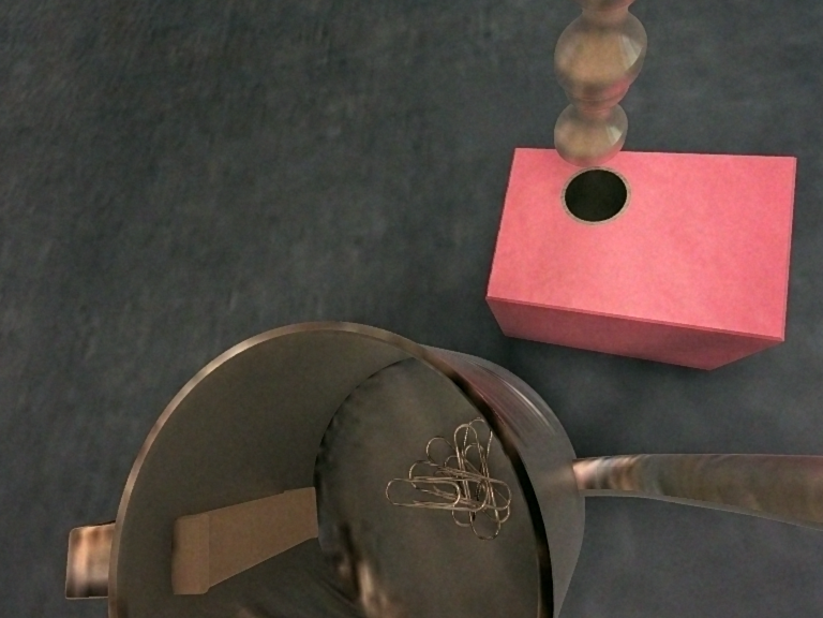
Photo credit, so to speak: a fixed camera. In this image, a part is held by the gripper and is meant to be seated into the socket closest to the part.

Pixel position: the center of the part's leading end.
[588, 140]
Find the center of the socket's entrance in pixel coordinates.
[595, 195]
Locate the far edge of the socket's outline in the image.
[599, 169]
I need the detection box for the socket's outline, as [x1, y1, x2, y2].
[564, 169, 627, 221]
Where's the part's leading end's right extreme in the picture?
[624, 141]
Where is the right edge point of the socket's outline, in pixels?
[626, 196]
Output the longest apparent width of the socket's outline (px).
62 px
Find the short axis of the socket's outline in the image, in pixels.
52 px
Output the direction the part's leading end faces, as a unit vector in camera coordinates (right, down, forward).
[0.27, 0.26, 0.93]
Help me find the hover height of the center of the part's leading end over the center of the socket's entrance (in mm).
21.3 mm
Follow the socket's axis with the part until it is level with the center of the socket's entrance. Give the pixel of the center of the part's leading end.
[581, 200]
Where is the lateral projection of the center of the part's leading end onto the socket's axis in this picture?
[606, 133]
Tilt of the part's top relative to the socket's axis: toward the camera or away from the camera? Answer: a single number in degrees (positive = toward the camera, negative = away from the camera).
-1
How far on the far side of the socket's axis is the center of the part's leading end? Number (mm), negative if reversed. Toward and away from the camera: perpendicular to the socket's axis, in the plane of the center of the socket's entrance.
-1.3
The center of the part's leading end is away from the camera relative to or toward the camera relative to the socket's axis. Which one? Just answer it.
toward
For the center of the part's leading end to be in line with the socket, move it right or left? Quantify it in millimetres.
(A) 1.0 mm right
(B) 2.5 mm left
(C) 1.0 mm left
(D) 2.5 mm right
D
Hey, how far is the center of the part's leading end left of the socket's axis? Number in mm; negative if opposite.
+2.5
